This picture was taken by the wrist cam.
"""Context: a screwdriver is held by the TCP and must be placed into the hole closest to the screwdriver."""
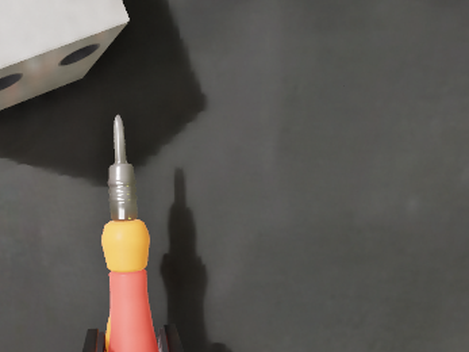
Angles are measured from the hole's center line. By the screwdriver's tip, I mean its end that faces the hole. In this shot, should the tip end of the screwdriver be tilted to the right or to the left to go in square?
It should be tilted to the left.
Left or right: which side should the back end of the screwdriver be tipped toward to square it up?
Right
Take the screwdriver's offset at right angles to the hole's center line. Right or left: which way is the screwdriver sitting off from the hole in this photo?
right
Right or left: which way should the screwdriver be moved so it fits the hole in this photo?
left
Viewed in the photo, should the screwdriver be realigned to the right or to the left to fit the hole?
Left
